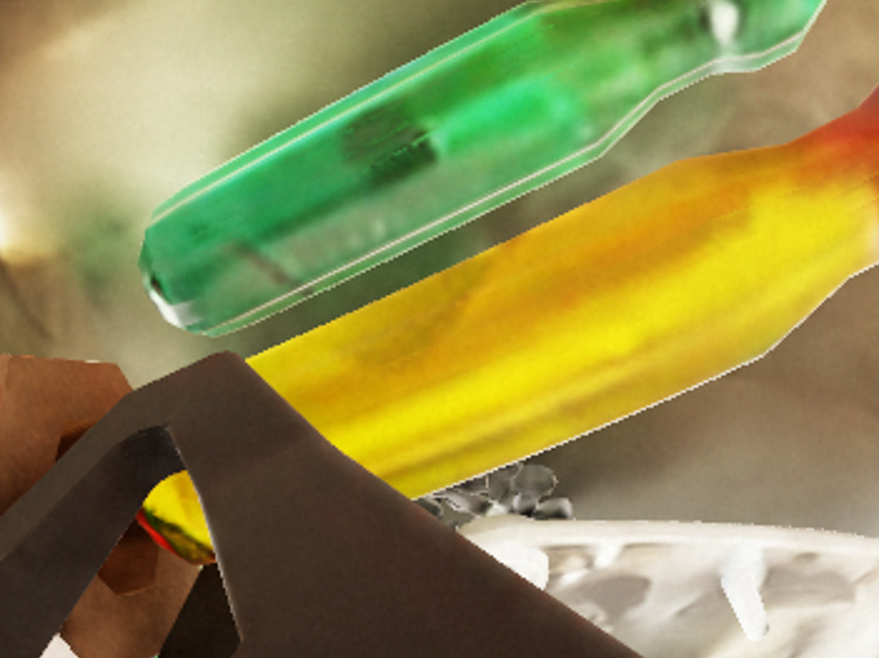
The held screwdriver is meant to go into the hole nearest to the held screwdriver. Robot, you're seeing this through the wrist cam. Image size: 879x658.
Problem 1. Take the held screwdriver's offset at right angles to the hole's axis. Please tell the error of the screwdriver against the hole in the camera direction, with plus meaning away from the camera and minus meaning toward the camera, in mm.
+6.1 mm
